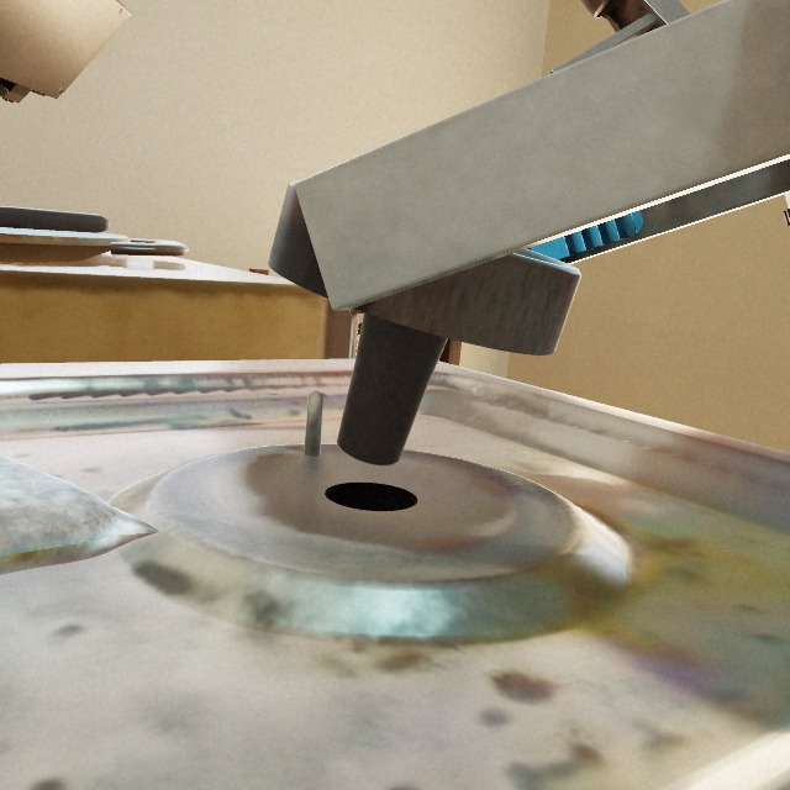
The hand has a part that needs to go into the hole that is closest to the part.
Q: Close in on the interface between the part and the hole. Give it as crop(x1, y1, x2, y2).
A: crop(160, 230, 480, 550)
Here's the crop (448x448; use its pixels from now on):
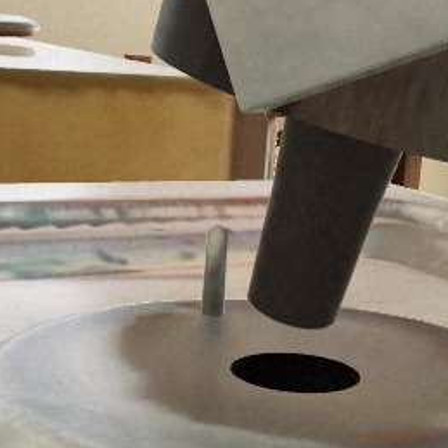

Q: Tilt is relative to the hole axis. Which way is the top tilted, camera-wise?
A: Toward the camera.

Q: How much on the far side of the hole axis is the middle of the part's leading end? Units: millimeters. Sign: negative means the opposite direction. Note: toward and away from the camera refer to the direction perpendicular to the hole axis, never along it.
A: -1.4

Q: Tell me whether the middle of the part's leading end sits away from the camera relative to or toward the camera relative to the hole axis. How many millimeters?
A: toward, 1.4 mm

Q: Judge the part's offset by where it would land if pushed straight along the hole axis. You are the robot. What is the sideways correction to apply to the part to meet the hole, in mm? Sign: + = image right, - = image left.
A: +1.8 mm

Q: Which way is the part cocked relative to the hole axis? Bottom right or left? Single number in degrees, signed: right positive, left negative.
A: -12

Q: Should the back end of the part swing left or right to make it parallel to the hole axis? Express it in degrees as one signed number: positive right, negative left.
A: -12

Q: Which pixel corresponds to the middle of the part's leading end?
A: (289, 312)

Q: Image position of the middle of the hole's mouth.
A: (295, 372)

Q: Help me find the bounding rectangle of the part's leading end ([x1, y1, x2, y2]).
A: [245, 293, 333, 332]

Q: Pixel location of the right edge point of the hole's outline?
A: (361, 377)

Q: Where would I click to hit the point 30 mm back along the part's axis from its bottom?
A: (344, 135)

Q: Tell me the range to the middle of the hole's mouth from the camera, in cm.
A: 19.2 cm

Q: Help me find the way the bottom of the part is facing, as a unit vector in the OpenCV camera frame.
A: [-0.29, 0.93, 0.24]

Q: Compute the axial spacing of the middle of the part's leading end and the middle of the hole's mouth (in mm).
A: 10.3 mm

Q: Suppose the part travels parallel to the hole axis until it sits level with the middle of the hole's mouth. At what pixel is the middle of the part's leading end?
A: (284, 373)
